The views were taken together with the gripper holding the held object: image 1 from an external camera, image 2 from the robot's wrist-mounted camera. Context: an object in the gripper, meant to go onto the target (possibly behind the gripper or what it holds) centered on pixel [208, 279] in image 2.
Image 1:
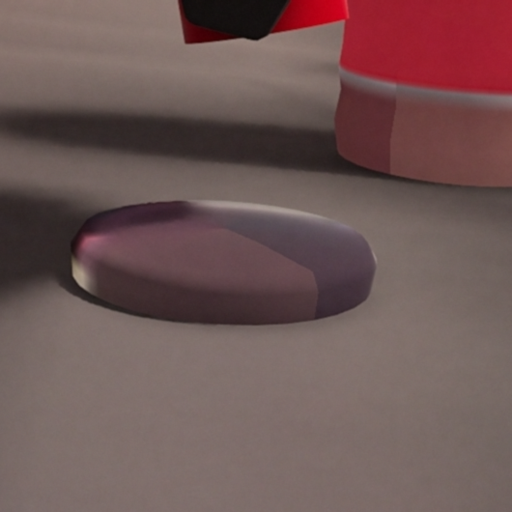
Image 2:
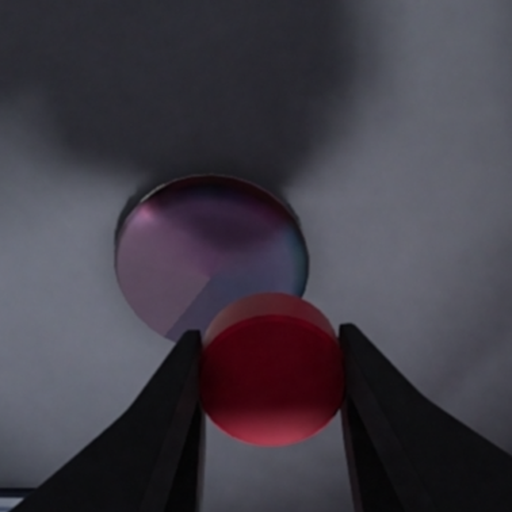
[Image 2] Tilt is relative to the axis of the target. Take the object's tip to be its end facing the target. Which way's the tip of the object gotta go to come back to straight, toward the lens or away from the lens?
Toward

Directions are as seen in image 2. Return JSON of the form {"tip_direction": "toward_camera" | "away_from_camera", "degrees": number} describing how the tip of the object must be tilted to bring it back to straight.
{"tip_direction": "toward_camera", "degrees": 13}

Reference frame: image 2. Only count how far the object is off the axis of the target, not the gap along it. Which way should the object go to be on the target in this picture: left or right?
left

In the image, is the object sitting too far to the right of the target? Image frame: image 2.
Yes

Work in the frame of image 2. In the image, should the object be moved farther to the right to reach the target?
No
